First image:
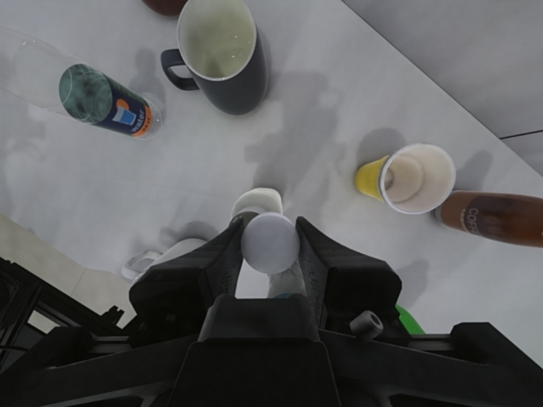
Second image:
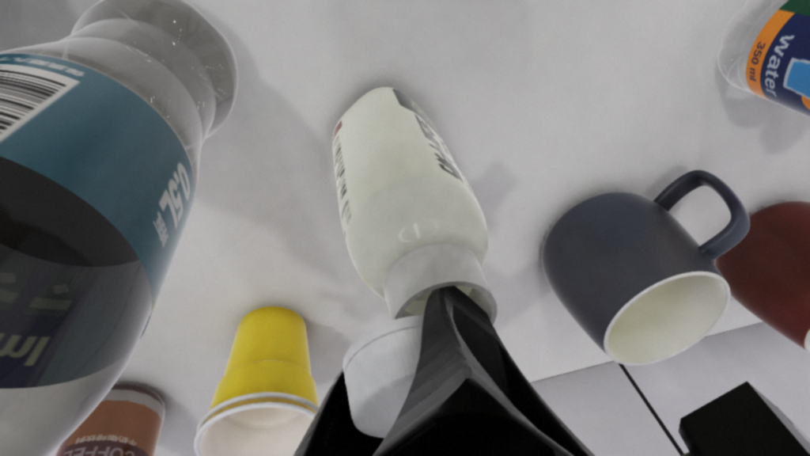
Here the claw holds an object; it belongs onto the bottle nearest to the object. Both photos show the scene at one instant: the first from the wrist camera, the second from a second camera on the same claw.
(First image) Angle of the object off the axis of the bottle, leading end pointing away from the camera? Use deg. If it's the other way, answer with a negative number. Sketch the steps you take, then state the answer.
If it were straight, the object would be seen about 21° from end-on
It's seen about 15° from end-on
Its tail end leans 21 - 15 = 6° closer to the camera, so its leading end points farther from the camera
=> +6
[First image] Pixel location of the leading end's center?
(270, 238)
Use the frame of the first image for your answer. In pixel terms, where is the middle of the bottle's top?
(249, 232)
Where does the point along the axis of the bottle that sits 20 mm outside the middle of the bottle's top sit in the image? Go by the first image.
(243, 243)
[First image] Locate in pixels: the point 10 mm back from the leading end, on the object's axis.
(270, 242)
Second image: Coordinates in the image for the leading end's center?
(404, 355)
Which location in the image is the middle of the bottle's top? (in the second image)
(445, 321)
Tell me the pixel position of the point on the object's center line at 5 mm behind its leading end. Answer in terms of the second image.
(408, 369)
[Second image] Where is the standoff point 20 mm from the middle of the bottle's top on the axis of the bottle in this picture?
(463, 375)
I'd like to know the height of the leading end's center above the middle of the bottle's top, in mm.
2.9
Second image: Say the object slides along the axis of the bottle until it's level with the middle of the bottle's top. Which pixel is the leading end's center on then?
(403, 348)
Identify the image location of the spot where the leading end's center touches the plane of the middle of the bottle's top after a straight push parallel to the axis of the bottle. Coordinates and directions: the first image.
(270, 236)
